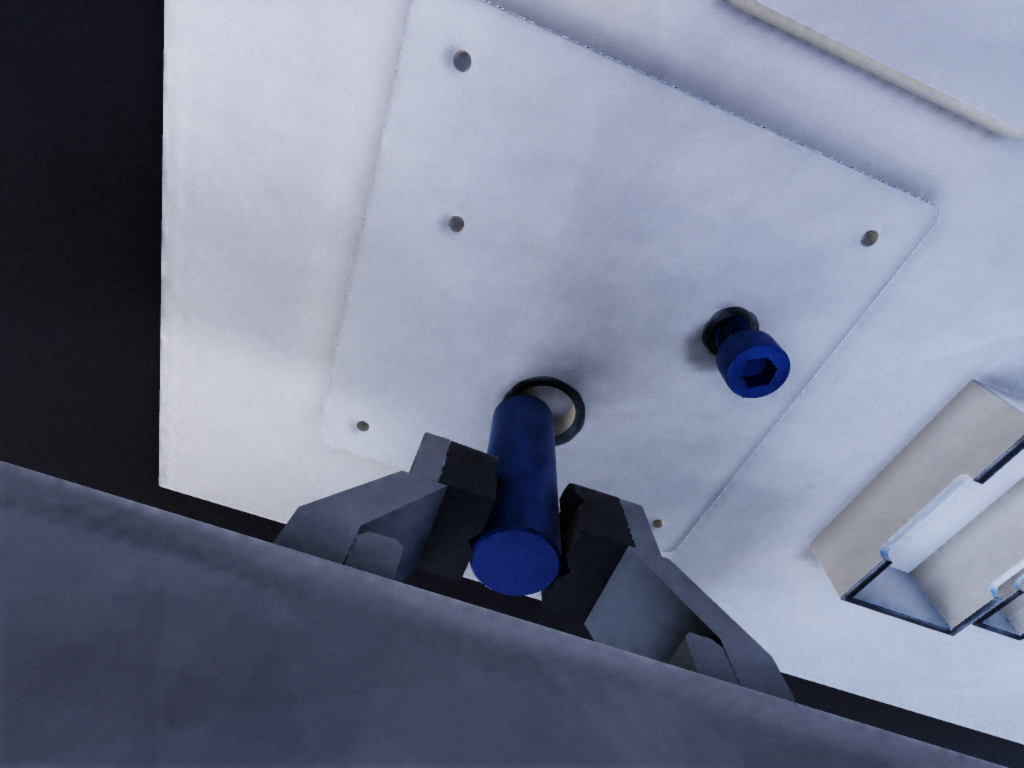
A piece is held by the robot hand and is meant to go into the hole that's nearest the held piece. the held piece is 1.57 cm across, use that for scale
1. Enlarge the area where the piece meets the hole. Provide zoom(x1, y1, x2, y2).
zoom(330, 350, 640, 660)
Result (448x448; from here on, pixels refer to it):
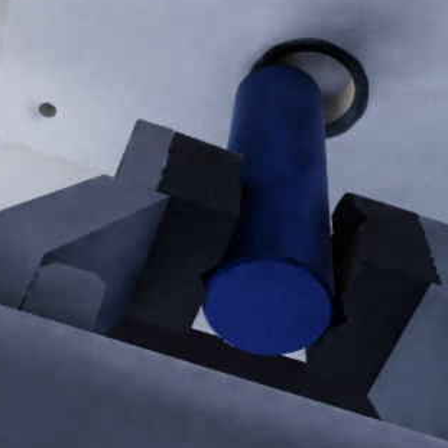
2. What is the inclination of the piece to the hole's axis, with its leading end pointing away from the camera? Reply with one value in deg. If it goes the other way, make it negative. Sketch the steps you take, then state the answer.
If it were straight, the piece would be seen about 34° from end-on
It's seen about 30° from end-on
Its back end leans 34 - 30 = 4° toward the camera, so its leading end points away from the camera
=> 4
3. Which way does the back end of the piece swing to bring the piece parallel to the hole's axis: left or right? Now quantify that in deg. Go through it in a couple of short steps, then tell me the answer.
Leading end at [278, 102]
30 mm back along its center line: [273, 207]
If it were straight, that would be at [270, 221]
The difference has a component of 3.0 px right
At about 7.07 px/mm, that's 3.0 / 7.07 = 0.4 mm
Its back end leans asin(0.4 / 30) = 1° that way, so its leading end points left
=> left, 1°
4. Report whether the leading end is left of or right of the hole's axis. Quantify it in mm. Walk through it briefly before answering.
Leading end at [278, 102], hole at [307, 92]
Gap along the axis ≈ 3.5 mm
Pushed straight in, it lands at [279, 91]
Its miss has a component of 27.7 px left
Scale that way ≈ 5.51 px/mm
Offset = 27.7 / 5.51 = 5.0 mm
=> left, 5.0 mm
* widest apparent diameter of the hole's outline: 94 px
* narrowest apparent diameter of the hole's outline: 78 px
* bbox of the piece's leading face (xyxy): [235, 63, 322, 139]
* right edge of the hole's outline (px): [355, 94]
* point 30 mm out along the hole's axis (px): [305, 205]
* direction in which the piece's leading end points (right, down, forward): [0.04, -0.43, 0.90]
